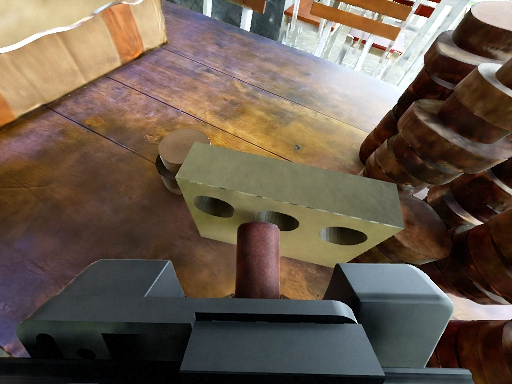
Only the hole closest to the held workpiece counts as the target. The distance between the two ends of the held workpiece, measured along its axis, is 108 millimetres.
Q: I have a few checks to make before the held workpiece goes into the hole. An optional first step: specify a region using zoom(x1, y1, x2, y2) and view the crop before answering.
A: zoom(190, 190, 320, 320)
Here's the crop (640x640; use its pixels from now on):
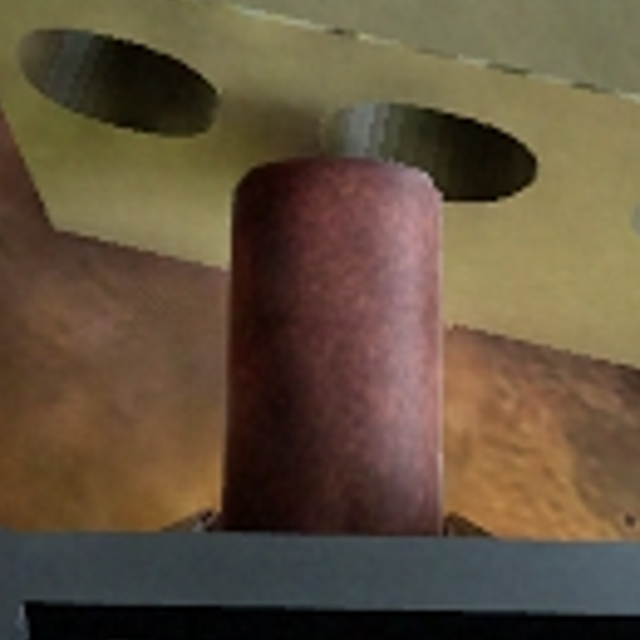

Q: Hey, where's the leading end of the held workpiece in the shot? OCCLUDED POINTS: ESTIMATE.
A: (335, 169)

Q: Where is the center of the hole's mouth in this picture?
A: (426, 157)

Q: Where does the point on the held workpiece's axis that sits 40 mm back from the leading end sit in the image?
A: (332, 443)

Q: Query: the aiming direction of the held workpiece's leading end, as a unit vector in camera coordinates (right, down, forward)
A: [0.02, -0.93, 0.36]

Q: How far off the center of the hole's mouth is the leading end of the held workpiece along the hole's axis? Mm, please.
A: 5.5 mm

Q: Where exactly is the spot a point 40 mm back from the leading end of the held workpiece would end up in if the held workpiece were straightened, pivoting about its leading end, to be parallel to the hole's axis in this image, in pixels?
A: (275, 431)

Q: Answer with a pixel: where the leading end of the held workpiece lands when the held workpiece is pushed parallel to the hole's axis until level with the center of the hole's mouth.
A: (342, 138)

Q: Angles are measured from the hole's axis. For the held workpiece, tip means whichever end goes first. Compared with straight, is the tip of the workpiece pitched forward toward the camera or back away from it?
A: The tip is pitched forward toward the camera.

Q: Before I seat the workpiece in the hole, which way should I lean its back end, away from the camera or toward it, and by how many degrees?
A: Toward the camera, by 13 degrees.

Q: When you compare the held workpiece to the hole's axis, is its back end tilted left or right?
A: right

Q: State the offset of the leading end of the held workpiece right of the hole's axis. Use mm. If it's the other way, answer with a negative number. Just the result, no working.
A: -13.8

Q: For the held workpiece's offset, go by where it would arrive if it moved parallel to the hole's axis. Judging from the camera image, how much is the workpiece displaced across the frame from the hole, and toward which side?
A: 13.8 mm toward the left
